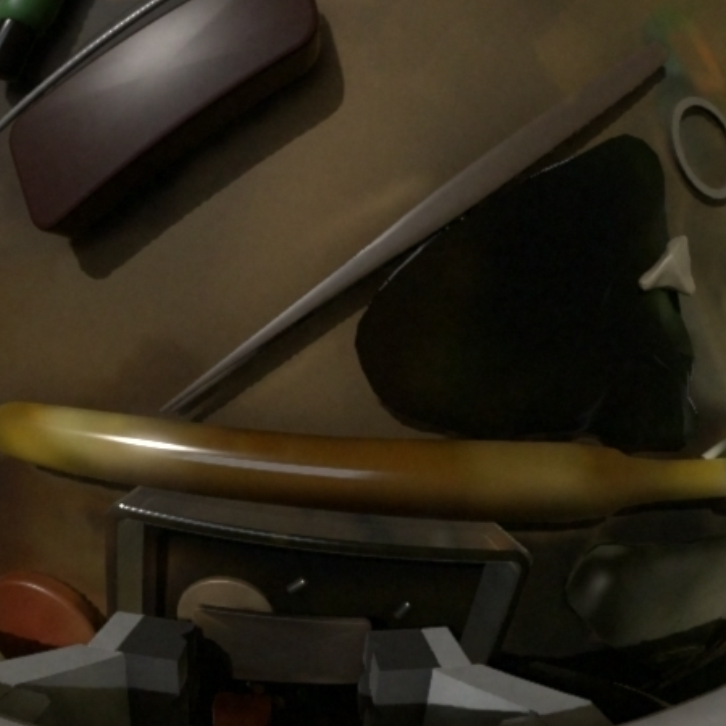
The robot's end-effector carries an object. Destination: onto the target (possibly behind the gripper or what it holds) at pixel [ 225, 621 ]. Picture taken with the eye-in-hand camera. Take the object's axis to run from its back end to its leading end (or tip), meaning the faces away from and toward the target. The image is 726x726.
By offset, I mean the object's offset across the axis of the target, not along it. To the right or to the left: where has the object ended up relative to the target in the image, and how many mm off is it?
To the right, 11.1 mm
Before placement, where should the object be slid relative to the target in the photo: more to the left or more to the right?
It should be slid more to the left.
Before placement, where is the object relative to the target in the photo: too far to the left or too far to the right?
It's too far to the right.
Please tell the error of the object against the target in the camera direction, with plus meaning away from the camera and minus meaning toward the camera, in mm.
-4.4 mm
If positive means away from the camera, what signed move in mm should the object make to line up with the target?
+4.4 mm
